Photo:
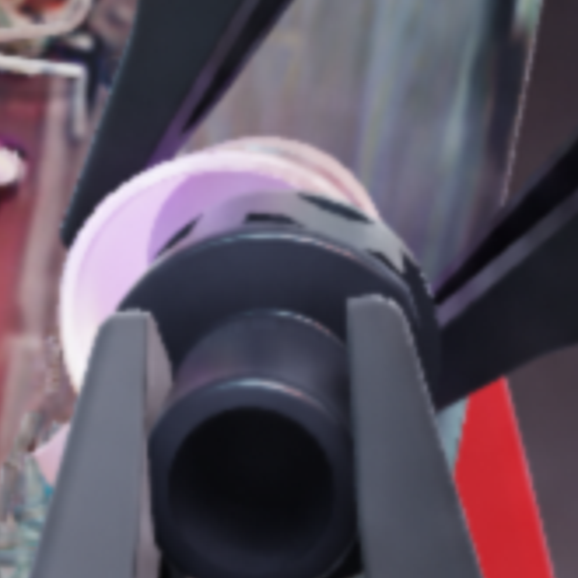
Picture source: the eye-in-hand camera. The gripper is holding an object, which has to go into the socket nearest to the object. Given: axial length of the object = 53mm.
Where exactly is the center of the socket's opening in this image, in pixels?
(224,320)
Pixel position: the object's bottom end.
(285,338)
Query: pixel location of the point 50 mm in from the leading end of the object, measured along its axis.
(253,479)
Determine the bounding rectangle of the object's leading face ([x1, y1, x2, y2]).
[134, 187, 438, 490]
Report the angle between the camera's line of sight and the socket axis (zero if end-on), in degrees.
8°
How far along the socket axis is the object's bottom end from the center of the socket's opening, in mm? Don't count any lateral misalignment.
Hard to tell when looking along the axis: about 0 to 13 mm. A side view would help.
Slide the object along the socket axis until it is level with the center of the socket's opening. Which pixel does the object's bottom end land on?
(286,333)
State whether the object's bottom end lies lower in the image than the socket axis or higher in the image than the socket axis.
Lower
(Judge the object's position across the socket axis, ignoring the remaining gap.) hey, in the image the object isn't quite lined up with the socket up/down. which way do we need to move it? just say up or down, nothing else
up
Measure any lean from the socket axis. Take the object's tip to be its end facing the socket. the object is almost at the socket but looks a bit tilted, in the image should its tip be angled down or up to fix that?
its tip should be angled down.
